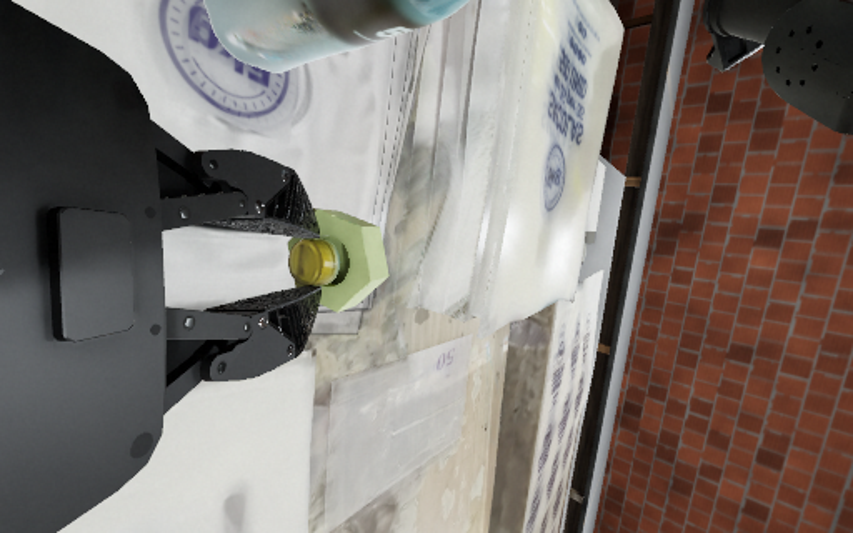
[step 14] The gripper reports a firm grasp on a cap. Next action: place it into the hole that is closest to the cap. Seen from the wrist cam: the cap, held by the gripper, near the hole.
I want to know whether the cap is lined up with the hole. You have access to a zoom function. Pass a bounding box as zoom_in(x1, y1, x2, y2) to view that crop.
zoom_in(220, 180, 390, 350)
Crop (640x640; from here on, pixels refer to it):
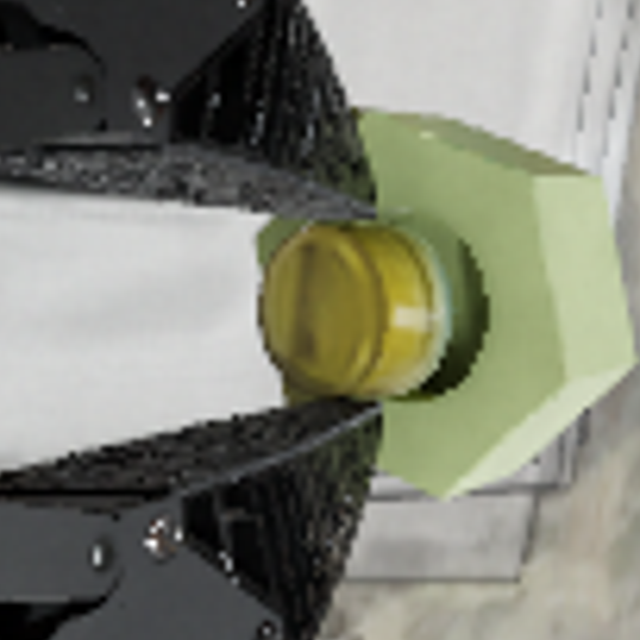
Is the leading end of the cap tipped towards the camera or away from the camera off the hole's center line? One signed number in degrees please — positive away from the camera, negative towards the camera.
-4
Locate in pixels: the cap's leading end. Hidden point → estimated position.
(383, 309)
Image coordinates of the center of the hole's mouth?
(402, 306)
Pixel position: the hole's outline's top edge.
(387, 208)
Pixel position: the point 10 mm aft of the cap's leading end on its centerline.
(337, 311)
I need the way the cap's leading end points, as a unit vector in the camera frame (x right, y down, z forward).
[0.42, -0.03, 0.91]
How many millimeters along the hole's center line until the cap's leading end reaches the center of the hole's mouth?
2.9 mm
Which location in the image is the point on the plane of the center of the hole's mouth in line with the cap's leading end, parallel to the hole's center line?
(394, 308)
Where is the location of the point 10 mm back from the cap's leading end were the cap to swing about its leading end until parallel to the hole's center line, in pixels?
(342, 315)
